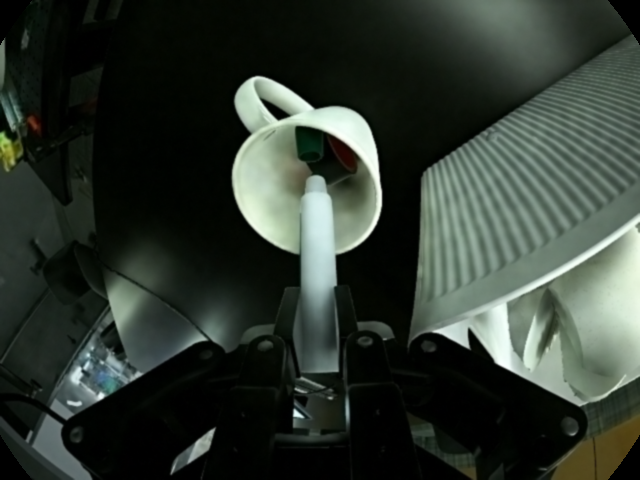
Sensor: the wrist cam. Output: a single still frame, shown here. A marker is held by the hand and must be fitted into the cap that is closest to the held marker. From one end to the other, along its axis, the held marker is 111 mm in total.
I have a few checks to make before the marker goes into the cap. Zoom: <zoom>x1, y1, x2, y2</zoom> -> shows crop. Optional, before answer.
<zoom>240, 100, 380, 240</zoom>
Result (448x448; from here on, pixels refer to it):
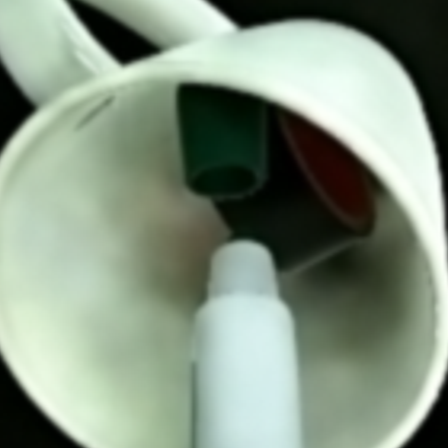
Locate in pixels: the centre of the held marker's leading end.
[241, 230]
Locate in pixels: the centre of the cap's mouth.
[225, 181]
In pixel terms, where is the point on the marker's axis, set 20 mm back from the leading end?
[243, 315]
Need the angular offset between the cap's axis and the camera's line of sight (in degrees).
62
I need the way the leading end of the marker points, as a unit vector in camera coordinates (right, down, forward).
[-0.03, -0.90, 0.44]
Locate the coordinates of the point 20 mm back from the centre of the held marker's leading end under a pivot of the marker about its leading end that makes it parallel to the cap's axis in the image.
[244, 329]
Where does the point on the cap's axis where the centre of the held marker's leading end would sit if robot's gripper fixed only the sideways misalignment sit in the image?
[226, 238]
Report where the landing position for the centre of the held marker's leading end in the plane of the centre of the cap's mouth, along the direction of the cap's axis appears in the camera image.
[239, 172]
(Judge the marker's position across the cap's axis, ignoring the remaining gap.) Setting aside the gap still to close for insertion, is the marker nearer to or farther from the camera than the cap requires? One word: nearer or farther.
nearer
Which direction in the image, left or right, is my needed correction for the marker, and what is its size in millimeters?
Left, 3 mm
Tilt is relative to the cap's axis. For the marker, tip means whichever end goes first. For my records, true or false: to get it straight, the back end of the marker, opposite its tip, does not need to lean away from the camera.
False
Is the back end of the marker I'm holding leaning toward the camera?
Yes.
